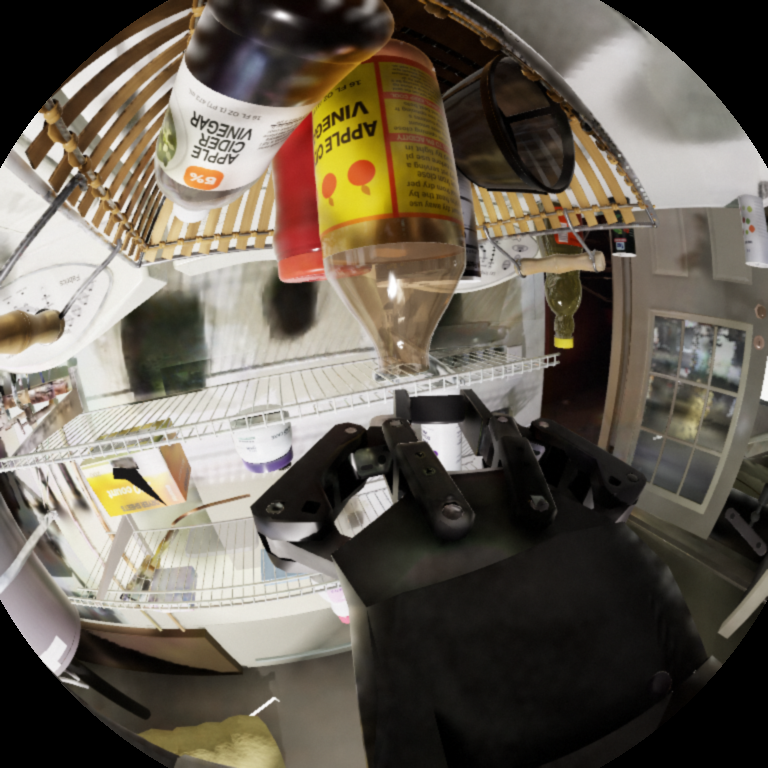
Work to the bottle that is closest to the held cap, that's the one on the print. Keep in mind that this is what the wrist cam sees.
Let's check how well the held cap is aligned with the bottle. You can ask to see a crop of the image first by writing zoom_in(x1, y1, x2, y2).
zoom_in(350, 280, 530, 460)
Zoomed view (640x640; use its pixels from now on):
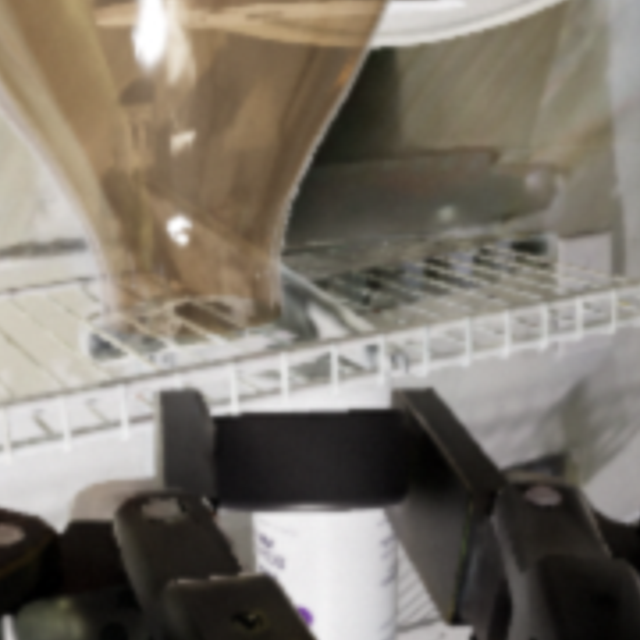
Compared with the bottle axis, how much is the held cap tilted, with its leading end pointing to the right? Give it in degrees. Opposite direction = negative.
1
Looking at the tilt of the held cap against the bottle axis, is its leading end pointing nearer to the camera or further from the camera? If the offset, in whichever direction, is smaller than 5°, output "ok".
further
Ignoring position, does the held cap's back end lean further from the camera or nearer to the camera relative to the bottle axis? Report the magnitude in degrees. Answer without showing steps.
nearer, 21°
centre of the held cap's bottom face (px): [306, 413]
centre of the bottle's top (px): [193, 313]
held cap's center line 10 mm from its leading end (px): [308, 480]
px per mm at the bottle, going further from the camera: 1.7
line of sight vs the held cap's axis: 88°
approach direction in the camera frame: [-0.08, -0.96, -0.28]
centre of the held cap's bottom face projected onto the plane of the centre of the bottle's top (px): [303, 306]
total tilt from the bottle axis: 21°
